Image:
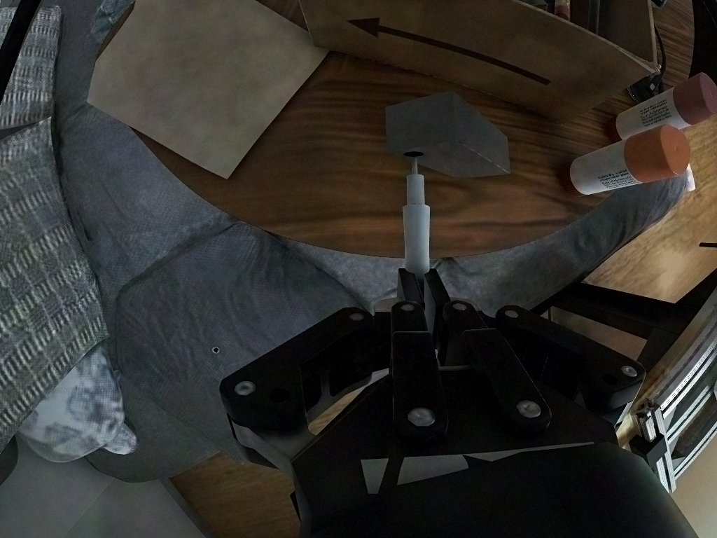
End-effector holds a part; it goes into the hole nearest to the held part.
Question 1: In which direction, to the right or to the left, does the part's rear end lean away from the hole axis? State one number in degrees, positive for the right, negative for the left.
0

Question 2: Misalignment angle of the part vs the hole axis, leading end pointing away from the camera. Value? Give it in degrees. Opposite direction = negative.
6

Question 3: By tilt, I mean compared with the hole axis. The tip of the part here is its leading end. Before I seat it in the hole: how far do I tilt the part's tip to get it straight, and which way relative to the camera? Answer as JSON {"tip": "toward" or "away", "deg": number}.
{"tip": "toward", "deg": 6}

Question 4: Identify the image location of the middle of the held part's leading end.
(414, 157)

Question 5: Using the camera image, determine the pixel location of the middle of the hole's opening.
(413, 154)

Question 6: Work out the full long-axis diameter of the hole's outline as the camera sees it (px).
20

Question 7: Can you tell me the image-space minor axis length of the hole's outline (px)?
5

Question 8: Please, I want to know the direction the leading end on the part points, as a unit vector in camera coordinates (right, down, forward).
[0.00, -1.00, 0.05]

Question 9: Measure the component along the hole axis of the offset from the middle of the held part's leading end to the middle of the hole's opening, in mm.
1.0

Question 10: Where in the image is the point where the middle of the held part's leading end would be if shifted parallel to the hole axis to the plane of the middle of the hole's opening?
(414, 155)

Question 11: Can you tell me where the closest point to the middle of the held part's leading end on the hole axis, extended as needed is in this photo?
(413, 156)

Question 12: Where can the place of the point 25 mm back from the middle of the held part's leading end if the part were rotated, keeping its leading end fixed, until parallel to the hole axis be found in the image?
(416, 207)
